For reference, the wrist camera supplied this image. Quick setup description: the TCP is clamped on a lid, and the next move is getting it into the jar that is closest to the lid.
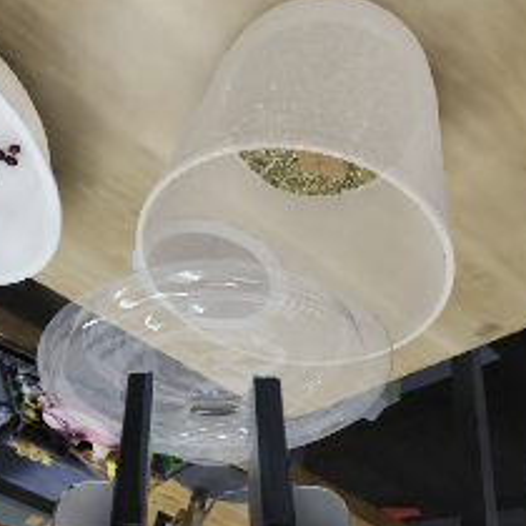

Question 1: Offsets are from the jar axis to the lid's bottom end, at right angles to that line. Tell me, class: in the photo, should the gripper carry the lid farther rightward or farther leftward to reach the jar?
It should carry it farther rightward.
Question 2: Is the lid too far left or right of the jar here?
left
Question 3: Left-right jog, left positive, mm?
-14.1 mm
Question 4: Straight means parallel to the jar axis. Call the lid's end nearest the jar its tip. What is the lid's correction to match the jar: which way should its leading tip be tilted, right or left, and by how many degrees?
Right, 14 degrees
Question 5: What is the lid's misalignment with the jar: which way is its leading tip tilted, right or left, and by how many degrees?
Left, 14 degrees
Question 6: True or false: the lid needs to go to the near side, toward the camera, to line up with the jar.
True
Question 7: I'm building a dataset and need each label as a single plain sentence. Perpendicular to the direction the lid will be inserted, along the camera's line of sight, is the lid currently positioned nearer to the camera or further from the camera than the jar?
It is positioned further from the camera.
